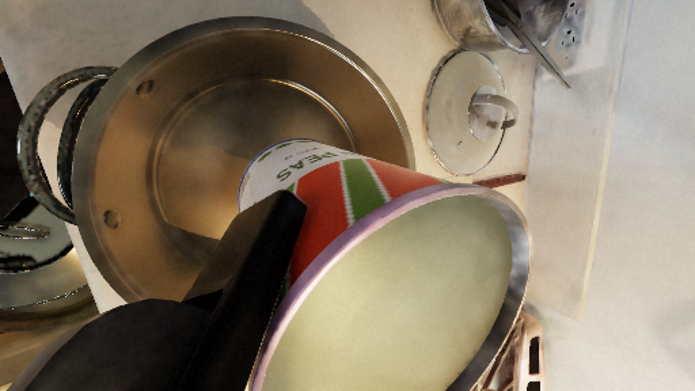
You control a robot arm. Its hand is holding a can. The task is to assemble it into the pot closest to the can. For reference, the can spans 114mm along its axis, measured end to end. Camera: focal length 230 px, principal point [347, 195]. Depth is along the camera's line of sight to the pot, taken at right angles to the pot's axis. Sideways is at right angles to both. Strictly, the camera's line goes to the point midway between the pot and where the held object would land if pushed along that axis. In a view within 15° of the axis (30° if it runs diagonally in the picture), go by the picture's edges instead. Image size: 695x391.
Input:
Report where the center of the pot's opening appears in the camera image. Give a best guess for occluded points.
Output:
[297, 197]
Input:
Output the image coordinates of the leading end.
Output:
[301, 196]
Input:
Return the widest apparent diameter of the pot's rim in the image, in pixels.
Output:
321 px
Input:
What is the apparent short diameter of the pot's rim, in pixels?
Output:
304 px
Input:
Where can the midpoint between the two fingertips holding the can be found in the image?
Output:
[364, 256]
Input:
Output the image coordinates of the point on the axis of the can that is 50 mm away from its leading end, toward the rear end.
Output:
[328, 228]
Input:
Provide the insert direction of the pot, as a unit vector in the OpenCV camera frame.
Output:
[-0.45, -0.15, 0.88]
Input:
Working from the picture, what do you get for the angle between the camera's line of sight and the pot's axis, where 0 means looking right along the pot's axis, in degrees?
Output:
18°
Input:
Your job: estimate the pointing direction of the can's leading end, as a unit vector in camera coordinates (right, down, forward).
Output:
[-0.42, -0.29, 0.86]
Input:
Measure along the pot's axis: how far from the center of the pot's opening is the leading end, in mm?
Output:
Unclear from this far: about 0 to 15 mm. A closer look would settle it.
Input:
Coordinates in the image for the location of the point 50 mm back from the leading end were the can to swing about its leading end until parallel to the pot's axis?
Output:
[331, 214]
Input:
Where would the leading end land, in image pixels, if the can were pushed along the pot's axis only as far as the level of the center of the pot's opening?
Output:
[297, 194]
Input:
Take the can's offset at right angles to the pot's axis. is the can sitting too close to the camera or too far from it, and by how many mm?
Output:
too close to the camera, 1 mm
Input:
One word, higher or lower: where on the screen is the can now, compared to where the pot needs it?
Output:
higher
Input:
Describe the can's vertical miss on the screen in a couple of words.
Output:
Too far up
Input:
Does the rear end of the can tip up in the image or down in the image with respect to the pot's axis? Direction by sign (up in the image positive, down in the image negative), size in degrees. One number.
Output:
-7
